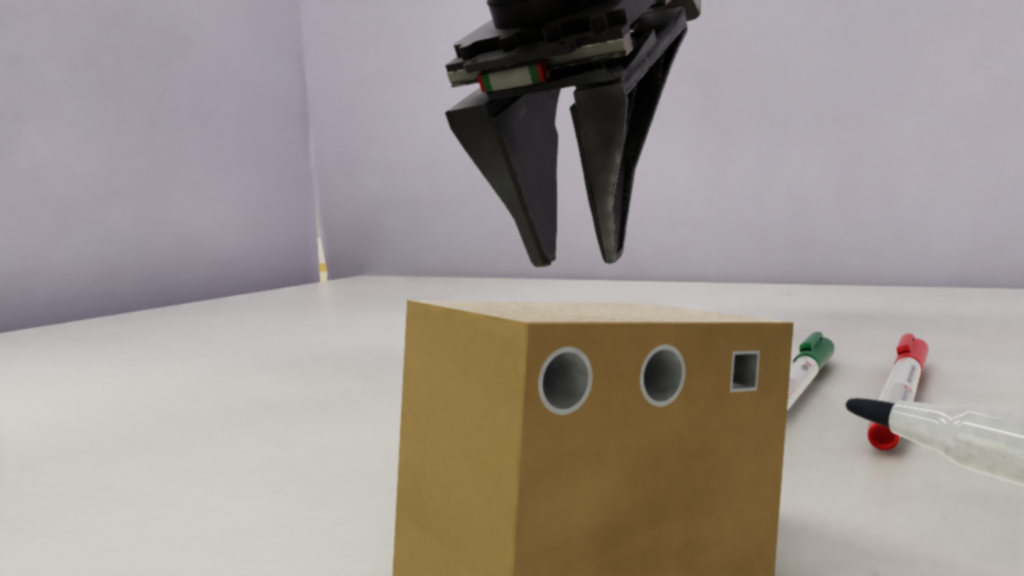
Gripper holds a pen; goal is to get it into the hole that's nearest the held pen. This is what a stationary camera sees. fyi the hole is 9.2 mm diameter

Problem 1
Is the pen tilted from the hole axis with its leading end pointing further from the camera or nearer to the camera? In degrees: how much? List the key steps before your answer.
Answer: If it were straight, the pen would be seen about 58° from end-on
It's seen about 64° from end-on
Its rear end leans 64 - 58 = 6° further from the camera, so its leading end points nearer to the camera
So: 6° nearer
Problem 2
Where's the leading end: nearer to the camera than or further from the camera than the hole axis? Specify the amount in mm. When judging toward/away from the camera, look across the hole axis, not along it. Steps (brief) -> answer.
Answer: Leading end at [846, 403], hole at [663, 375]
Gap along the axis ≈ 34.8 mm
Pushed straight in, it lands at [669, 366]
Its miss has a component of 4.4 px further from the camera
Scale that way ≈ 4.04 px/mm
Offset = 4.4 / 4.04 = 1.1 mm
So: 1.1 mm further
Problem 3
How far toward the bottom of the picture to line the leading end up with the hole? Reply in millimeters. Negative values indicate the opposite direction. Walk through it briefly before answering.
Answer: Leading end at [846, 403], hole at [663, 375]
Gap along the axis ≈ 34.8 mm
Pushed straight in, it lands at [669, 366]
Its miss has a component of 10.7 px toward the top of the picture
Scale that way ≈ 5.68 px/mm
Offset = 10.7 / 5.68 = 1.9 mm
So: 1.9
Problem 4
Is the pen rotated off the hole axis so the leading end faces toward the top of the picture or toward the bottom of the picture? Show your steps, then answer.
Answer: Leading end at [846, 403]
10 mm back along its center line: [918, 422]
If it were straight, that would be at [915, 418]
The difference has a component of 3.4 px toward the bottom of the picture
At about 7.62 px/mm, that's 3.4 / 7.62 = 0.4 mm
Its rear end leans asin(0.4 / 10) = 2° that way, so its leading end points toward the top of the picture
So: Up
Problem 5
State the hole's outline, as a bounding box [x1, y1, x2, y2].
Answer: [643, 349, 681, 401]
